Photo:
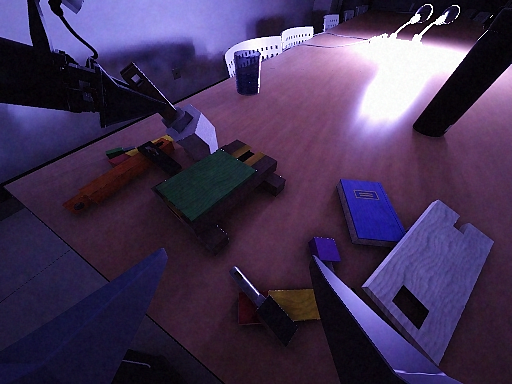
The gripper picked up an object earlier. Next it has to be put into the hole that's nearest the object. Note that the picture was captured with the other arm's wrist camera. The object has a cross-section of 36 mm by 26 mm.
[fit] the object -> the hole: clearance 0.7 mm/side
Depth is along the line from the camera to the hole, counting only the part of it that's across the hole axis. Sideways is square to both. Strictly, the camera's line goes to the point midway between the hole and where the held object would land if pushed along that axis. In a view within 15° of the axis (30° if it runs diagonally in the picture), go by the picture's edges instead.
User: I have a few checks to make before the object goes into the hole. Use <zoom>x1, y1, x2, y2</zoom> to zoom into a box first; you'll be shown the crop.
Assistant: <zoom>80, 50, 190, 160</zoom>
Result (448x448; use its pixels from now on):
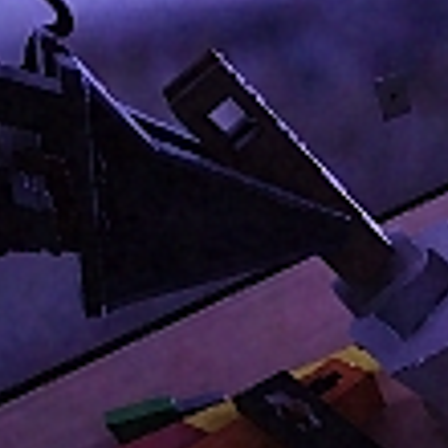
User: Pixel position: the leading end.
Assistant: (387, 280)
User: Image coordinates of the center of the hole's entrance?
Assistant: (417, 294)
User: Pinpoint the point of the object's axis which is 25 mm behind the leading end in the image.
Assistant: (336, 227)
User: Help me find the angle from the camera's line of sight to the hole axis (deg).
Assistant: 53.7
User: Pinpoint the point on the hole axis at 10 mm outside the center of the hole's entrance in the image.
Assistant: (400, 279)
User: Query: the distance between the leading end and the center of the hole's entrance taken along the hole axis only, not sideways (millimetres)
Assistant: 12
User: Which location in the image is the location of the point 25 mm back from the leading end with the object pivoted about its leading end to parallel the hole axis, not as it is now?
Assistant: (336, 237)
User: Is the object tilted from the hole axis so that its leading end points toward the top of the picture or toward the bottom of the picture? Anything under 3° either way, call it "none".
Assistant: down
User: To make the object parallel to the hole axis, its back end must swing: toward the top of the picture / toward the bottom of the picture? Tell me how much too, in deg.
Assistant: 6.1° down
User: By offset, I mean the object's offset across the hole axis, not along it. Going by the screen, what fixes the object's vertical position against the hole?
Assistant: Bring it higher
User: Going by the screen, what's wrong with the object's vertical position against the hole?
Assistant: It's low
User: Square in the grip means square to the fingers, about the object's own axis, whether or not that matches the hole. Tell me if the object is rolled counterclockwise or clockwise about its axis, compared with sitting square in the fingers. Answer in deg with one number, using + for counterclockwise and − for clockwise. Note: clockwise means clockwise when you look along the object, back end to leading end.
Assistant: -5.9
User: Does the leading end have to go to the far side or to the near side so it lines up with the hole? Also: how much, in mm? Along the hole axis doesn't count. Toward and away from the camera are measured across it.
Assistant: Unclear from this view: somewhere between 7 mm to the near side and 4 mm to the far side. A closer look or another angle would help.
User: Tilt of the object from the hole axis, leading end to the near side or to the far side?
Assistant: near side
